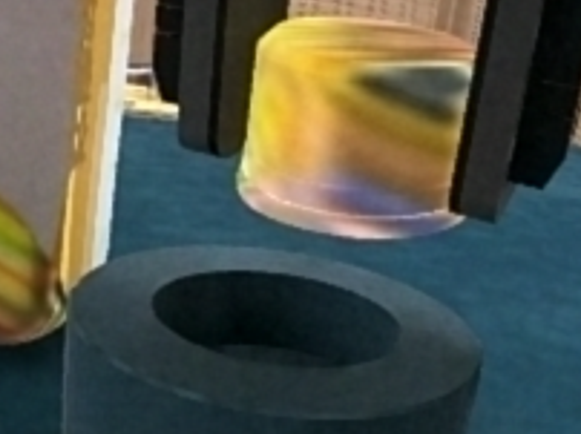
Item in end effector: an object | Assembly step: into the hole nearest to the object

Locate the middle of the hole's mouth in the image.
(277, 313)
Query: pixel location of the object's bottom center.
(353, 192)
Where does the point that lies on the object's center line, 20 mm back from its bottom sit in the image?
(370, 63)
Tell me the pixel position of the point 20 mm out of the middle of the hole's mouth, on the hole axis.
(296, 191)
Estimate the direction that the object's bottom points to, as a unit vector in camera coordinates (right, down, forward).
[-0.15, 0.90, 0.40]
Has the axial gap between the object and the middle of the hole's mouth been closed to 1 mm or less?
no
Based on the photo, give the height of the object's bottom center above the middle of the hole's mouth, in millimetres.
21.4 mm
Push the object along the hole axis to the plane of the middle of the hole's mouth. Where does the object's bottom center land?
(331, 322)
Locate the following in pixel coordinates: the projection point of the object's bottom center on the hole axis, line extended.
(297, 182)
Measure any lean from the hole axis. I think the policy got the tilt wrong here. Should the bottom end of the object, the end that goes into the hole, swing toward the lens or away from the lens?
toward
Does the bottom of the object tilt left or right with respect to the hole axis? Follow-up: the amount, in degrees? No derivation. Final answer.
right, 3°
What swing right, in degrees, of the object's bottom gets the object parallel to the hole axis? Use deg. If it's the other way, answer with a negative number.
-3
